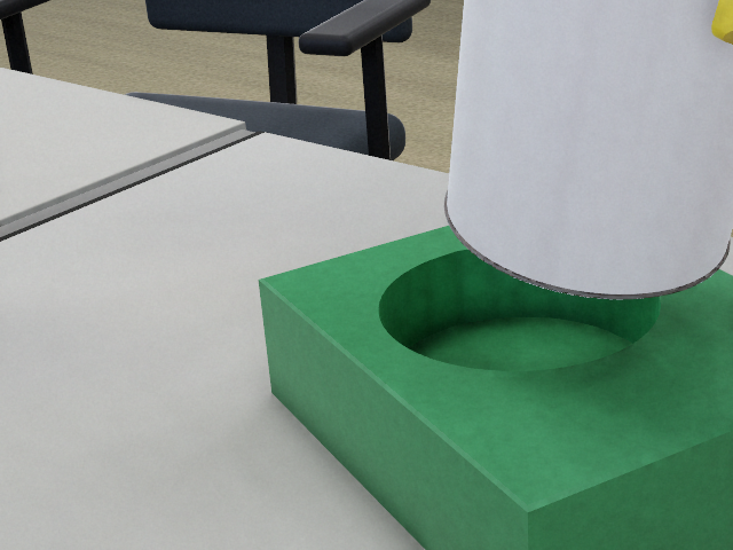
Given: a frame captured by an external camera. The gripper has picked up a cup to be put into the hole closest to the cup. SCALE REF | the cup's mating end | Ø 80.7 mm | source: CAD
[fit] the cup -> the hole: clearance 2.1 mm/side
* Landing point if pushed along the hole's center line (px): (584, 318)
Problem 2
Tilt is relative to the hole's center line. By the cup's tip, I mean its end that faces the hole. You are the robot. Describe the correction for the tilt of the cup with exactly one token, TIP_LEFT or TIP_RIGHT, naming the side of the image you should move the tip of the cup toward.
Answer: TIP_RIGHT
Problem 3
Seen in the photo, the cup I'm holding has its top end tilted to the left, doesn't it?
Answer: No
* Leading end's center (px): (584, 222)
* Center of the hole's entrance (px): (517, 301)
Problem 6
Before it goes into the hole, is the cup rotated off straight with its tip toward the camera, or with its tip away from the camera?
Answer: It's rotated with its tip away from the camera.
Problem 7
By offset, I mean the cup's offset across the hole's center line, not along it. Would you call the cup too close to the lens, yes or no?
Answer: Yes
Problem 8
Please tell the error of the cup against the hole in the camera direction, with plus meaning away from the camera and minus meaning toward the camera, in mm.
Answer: -12.0 mm
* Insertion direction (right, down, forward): [0.07, 0.90, 0.43]
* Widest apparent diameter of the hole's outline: 281 px
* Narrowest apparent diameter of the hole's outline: 127 px
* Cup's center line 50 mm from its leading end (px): (615, 59)
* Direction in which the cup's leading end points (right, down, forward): [-0.07, 0.83, 0.55]
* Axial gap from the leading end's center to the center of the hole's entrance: 30.5 mm
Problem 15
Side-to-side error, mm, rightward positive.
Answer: 19.6 mm
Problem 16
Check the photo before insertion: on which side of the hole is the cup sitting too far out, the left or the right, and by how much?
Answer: The right, 19.6 mm
